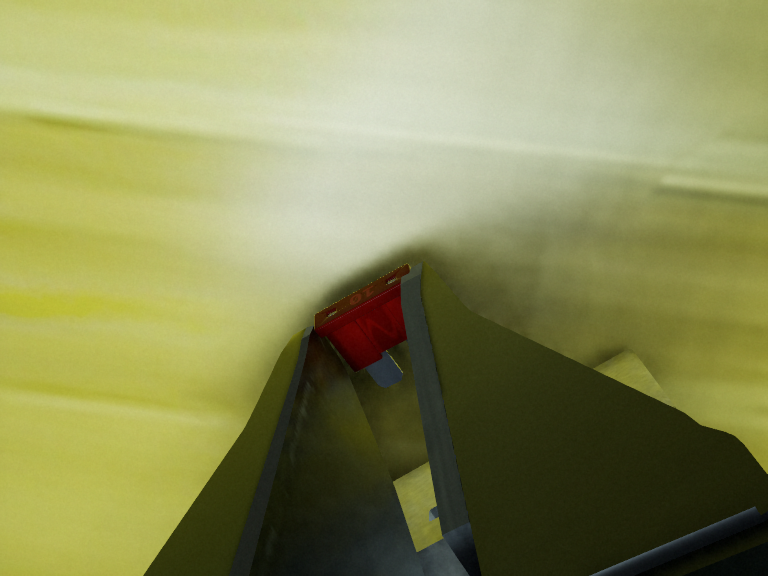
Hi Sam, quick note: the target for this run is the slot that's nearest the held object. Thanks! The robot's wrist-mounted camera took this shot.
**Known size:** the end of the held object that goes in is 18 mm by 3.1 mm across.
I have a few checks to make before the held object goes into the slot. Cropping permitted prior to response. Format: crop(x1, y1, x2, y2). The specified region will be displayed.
crop(290, 196, 670, 576)
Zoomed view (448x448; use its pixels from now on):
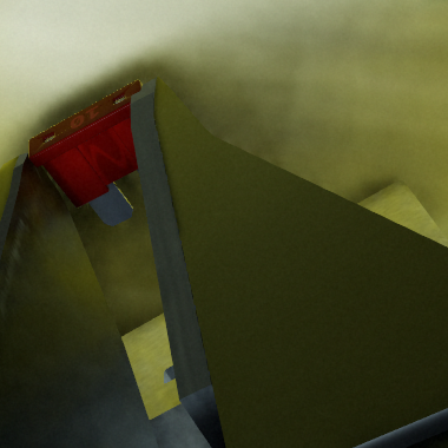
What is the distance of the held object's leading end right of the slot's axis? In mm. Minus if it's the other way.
4.1
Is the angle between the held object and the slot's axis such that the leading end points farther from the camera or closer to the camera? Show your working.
If it were straight, the held object would be seen about 73° from end-on
It's seen about 55° from end-on
Its back end leans 73 - 55 = 18° closer to the camera, so its leading end points farther from the camera
So: farther
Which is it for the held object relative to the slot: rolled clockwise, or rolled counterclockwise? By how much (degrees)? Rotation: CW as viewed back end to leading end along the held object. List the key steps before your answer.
Across its leading end, its midline runs from [109, 227] to [188, 186]
Matched to the slot, that would run from [109, 228] to [188, 186]
So it's rolled about 1° clockwise
So: clockwise, 1 degree
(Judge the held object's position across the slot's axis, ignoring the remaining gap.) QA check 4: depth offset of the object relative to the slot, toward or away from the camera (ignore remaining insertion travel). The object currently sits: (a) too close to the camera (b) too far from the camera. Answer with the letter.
b
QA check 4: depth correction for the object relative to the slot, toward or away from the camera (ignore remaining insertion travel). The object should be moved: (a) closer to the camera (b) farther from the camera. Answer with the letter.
a
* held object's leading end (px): [148, 207]
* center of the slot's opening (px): [215, 349]
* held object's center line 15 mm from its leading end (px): [99, 139]
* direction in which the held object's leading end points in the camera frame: [0.51, 0.72, 0.47]
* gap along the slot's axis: 23.3 mm
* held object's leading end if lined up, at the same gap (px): [132, 231]
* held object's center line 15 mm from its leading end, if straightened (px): [94, 130]
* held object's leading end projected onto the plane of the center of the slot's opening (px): [227, 321]
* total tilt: 18 degrees
